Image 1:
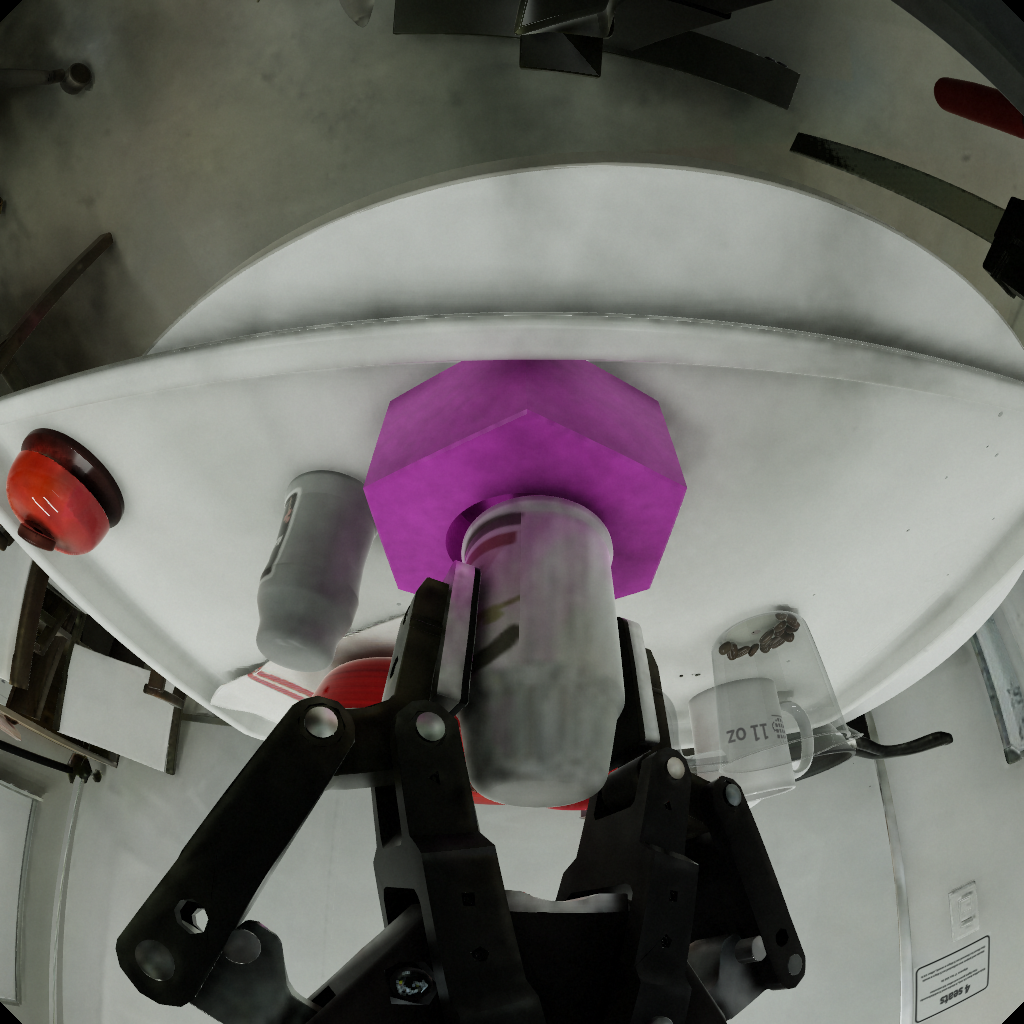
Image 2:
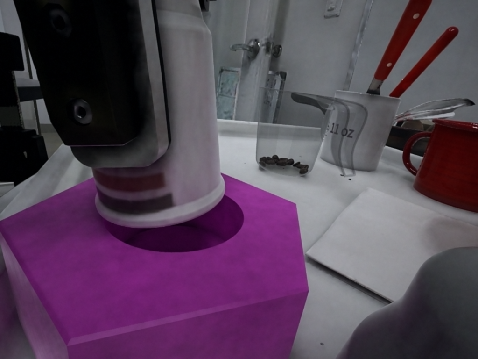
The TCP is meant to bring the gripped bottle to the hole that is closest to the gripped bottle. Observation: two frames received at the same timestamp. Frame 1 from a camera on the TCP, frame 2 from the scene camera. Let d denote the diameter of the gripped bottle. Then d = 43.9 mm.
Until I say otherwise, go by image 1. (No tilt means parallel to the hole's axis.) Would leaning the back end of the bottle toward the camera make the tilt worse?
Yes

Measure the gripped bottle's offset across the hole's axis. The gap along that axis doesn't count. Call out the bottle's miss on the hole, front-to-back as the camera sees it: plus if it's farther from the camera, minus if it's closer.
-4.4 mm

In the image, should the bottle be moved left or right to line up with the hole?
Left

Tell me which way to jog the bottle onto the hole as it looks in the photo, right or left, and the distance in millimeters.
Left, 3.6 millimeters
